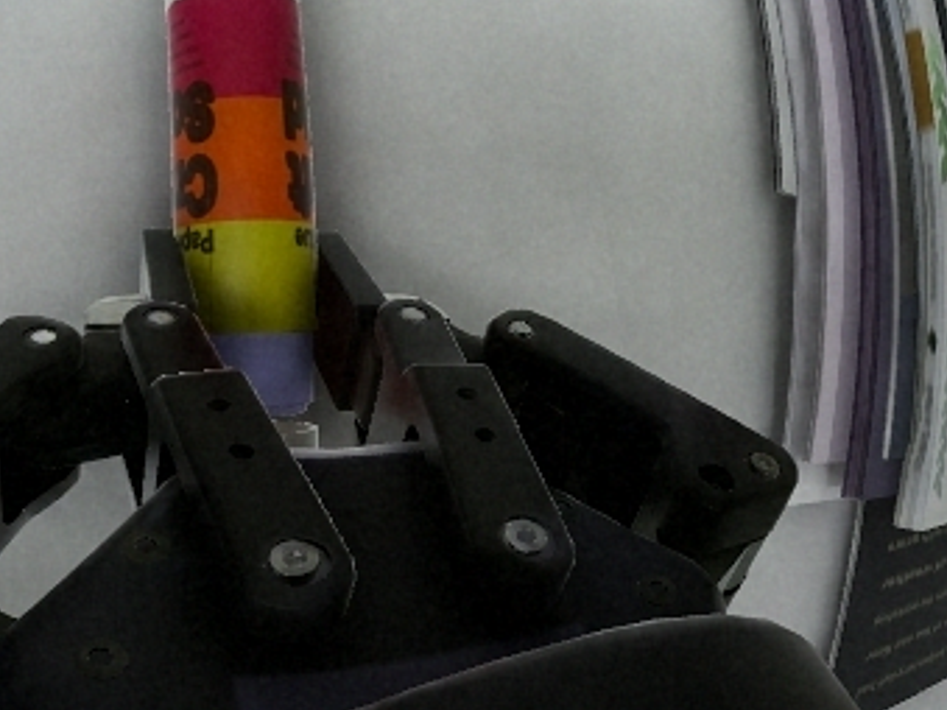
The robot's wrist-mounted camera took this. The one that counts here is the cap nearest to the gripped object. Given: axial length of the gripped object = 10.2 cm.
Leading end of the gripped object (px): (246, 412)
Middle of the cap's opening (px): (247, 427)
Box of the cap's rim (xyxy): [180, 421, 313, 436]
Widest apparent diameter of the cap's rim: 133 px
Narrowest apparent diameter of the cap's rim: 15 px
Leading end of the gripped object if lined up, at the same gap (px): (247, 411)
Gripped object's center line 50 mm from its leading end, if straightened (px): (242, 166)
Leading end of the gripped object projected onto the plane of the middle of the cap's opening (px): (246, 428)

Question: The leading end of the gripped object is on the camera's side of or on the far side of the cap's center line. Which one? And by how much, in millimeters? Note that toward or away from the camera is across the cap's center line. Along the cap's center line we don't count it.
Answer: Can't tell exactly from this view: somewhere between 9.0 mm to the camera's side and 12.0 mm to the far side. I'd look again from closer, or from another side.
